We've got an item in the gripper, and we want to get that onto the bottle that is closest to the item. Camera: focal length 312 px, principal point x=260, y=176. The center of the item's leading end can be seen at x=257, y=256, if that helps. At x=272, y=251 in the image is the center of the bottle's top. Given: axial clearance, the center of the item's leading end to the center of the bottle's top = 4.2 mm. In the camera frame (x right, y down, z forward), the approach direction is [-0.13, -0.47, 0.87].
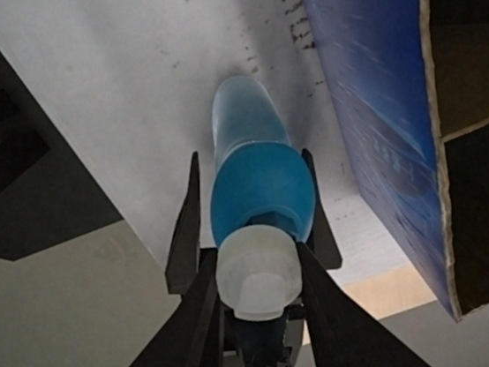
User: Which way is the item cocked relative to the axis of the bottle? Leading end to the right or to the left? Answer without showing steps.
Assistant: Right
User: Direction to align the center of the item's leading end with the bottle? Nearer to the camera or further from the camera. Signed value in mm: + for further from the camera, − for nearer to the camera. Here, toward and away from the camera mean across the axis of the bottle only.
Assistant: 3
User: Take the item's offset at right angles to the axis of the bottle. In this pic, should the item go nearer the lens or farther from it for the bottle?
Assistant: Farther
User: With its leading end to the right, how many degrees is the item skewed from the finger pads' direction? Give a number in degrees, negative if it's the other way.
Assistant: 0
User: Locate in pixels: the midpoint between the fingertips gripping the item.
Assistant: x=257, y=257
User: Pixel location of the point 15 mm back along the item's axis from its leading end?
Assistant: x=260, y=286
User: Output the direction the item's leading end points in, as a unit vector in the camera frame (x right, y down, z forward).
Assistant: [-0.06, -0.49, 0.87]
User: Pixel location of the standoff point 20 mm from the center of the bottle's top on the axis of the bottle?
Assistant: x=280, y=288
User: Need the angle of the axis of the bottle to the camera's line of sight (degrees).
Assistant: 43
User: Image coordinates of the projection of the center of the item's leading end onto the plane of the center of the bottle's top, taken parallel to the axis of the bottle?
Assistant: x=256, y=249
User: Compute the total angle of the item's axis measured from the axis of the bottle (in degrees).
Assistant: 4
